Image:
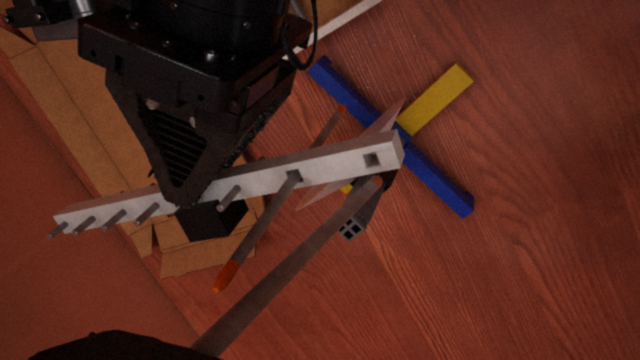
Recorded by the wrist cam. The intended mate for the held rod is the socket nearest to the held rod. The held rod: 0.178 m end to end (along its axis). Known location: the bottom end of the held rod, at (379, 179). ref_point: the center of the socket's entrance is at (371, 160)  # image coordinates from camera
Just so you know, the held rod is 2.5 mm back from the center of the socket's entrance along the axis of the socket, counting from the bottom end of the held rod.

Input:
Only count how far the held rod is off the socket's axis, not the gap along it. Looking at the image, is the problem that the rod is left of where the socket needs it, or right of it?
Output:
It's right of it.
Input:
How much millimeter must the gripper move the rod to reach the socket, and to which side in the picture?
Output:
7 mm to the left
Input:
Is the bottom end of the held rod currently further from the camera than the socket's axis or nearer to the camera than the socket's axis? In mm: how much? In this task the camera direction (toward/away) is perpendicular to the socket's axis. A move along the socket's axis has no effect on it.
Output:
Further, 6 mm
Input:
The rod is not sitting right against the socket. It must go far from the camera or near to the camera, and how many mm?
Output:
Near to the camera, by 6 mm.
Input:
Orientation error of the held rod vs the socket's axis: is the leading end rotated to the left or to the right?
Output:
Right
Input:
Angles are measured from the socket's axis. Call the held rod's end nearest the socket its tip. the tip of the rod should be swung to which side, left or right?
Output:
left
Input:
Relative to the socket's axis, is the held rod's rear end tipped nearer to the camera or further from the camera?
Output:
Nearer
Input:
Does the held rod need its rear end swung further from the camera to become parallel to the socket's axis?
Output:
Yes
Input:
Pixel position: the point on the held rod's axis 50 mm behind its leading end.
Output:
(346, 211)
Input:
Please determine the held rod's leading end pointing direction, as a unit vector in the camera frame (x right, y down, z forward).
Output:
[0.35, -0.24, 0.91]
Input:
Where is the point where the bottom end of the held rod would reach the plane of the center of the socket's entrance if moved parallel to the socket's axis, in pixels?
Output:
(380, 176)
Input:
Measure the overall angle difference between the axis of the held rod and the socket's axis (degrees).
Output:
14 degrees
